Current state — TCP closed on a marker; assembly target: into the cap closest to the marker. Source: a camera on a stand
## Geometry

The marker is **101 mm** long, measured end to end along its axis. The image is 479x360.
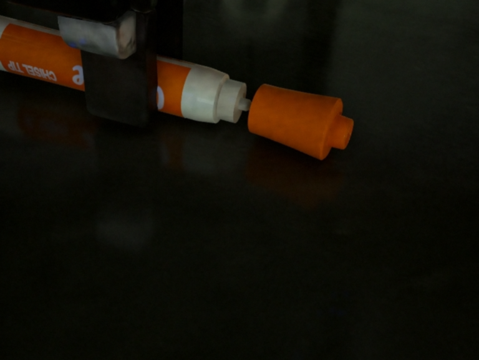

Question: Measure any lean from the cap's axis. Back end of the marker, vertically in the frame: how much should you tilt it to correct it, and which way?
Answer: 2.0°, up

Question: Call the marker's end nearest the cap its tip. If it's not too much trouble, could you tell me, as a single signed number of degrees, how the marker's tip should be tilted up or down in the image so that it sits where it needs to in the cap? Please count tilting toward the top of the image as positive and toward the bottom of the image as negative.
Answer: -2.0°

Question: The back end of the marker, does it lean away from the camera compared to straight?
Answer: No

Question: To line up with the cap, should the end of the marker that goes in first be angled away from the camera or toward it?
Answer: toward
